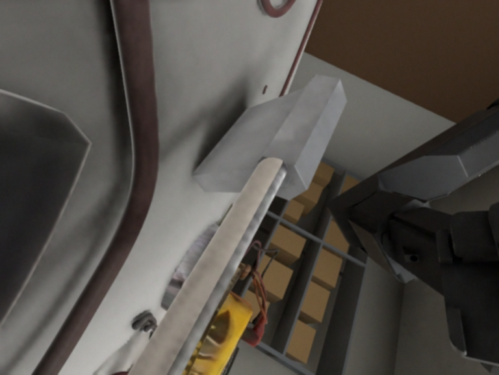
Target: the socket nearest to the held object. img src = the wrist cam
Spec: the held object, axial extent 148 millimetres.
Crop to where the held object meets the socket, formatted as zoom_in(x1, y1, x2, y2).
zoom_in(180, 90, 360, 270)
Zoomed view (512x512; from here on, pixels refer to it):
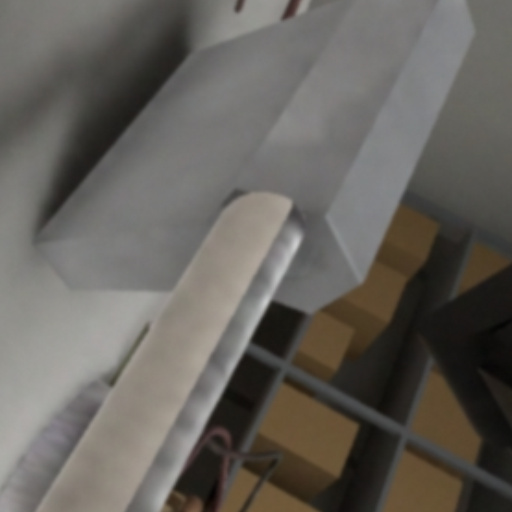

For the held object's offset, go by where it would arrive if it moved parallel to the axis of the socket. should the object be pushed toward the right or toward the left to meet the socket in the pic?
toward the right

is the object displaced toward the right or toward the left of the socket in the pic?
toward the left

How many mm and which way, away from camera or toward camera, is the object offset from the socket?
7.3 mm toward the camera.

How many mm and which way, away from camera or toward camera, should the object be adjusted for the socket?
7.3 mm away from the camera.

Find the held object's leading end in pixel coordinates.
(267, 208)

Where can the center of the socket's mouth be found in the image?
(275, 255)

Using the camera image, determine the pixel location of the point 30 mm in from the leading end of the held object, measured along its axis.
(124, 454)

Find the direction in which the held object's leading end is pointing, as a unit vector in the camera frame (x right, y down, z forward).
[0.44, -0.72, 0.54]

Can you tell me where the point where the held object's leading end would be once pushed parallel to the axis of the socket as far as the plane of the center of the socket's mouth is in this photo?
(269, 203)

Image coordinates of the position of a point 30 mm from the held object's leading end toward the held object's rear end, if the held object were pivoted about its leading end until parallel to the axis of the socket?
(120, 453)
